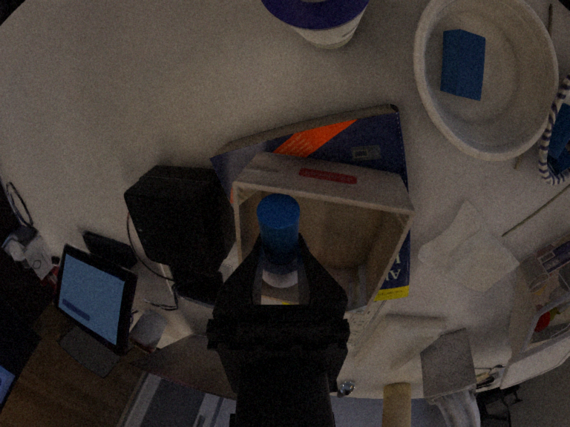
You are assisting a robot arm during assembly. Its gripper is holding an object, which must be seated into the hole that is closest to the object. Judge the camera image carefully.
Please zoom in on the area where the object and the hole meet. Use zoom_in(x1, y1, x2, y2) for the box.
zoom_in(230, 180, 340, 290)
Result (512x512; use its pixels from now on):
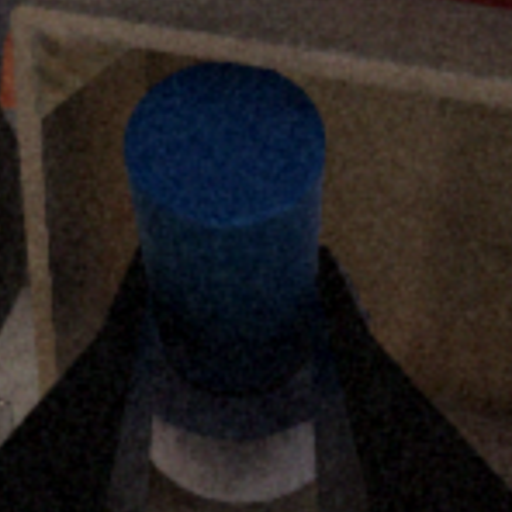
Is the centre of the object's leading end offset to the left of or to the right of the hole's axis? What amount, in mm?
left, 0.4 mm
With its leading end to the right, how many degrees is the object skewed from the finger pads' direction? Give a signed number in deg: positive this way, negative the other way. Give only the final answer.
2
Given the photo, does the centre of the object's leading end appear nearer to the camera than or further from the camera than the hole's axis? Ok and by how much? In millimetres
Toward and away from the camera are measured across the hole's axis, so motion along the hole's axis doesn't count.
nearer, 1.6 mm
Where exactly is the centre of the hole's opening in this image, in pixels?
[237, 323]
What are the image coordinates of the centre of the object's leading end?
[235, 320]
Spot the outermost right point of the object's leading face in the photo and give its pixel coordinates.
[312, 314]
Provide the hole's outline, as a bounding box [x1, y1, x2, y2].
[156, 254, 317, 397]
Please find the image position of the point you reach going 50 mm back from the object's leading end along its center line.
[225, 175]
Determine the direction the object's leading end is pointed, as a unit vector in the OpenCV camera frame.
[0.01, 0.56, 0.83]
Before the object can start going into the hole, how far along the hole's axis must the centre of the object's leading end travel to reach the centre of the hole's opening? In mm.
4.3 mm
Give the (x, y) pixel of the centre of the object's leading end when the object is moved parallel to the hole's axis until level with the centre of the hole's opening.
[235, 331]
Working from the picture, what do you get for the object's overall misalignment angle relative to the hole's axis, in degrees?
2°
